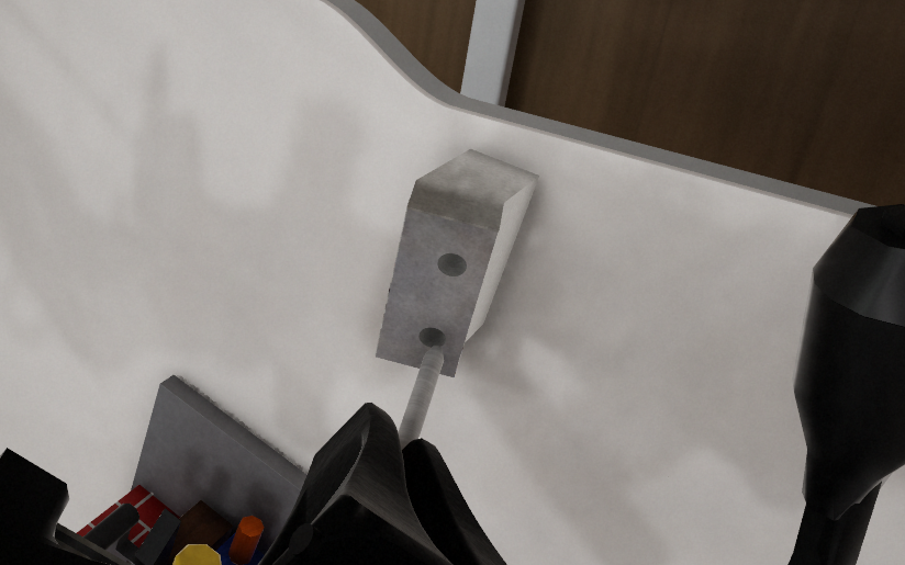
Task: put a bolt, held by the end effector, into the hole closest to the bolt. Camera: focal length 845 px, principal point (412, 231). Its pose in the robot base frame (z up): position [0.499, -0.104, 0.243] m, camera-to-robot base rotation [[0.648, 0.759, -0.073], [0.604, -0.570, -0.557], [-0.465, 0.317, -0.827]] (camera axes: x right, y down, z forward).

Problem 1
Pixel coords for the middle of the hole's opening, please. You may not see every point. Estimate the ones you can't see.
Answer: (432, 337)

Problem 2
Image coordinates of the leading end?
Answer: (437, 347)

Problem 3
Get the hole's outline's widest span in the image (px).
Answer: 27 px

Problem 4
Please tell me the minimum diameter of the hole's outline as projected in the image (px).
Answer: 20 px

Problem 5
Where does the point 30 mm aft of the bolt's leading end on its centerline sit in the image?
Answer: (410, 430)

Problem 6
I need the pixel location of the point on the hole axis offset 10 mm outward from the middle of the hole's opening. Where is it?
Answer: (426, 360)

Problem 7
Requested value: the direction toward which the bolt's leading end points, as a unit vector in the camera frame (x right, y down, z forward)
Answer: [0.27, -0.66, 0.70]

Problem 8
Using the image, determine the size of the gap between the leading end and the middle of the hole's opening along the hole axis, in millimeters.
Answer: 4 mm

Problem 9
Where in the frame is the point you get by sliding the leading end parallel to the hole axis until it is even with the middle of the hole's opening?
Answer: (439, 339)

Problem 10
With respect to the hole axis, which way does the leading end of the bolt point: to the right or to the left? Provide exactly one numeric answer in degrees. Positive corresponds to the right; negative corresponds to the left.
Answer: 4

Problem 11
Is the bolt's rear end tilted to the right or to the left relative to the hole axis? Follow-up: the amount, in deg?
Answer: Left, 4°

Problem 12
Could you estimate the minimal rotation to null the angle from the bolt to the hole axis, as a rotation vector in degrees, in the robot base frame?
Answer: [-8, 0, 3]

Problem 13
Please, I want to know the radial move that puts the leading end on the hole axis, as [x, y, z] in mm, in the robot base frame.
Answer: [-1.8, -1.0, 0.8]

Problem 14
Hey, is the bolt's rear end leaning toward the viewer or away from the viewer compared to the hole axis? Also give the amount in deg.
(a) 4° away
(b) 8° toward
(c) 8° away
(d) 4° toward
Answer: c

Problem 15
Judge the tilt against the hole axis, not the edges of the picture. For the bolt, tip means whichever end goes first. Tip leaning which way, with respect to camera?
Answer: Toward the camera.

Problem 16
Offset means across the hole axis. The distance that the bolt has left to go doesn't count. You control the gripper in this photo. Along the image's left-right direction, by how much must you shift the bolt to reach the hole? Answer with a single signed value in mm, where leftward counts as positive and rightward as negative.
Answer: +2 mm

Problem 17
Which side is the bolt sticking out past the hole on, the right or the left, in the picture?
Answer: right
